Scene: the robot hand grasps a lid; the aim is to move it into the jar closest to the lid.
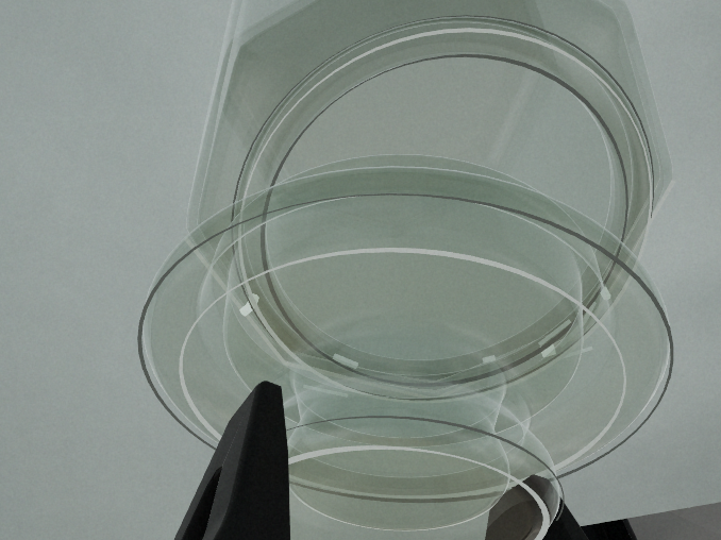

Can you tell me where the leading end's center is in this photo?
(401, 299)
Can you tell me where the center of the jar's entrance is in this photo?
(444, 241)
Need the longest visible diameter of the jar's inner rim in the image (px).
371 px
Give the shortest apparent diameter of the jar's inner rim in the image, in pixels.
318 px
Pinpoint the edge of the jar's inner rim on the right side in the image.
(627, 183)
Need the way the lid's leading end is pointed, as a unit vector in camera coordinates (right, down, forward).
[0.08, -0.81, 0.58]
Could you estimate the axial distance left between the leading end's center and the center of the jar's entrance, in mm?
22.3 mm
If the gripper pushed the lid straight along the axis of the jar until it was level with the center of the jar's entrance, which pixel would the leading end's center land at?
(389, 246)
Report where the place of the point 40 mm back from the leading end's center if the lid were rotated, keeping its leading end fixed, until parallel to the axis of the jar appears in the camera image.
(433, 430)
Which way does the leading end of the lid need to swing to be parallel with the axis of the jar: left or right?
Left
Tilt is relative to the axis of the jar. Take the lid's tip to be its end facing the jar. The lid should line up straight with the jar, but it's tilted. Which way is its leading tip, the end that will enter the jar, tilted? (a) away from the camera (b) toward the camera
b
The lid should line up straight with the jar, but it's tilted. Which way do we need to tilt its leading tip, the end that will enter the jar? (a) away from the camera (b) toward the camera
a
